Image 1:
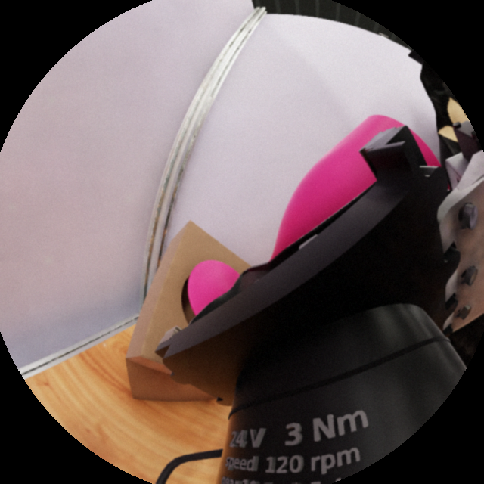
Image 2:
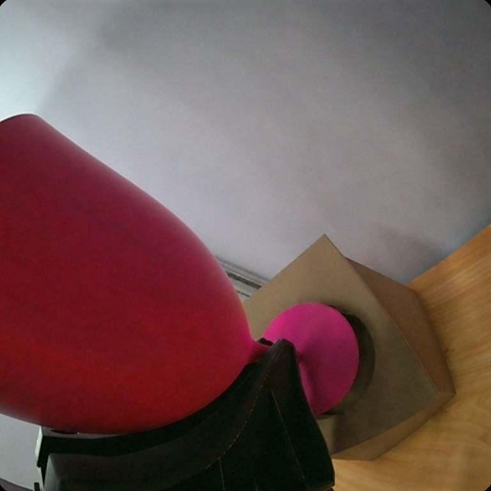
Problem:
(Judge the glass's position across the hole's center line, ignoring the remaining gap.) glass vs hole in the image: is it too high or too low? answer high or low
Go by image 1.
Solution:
high

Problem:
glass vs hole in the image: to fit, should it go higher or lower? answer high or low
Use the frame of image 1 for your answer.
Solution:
low
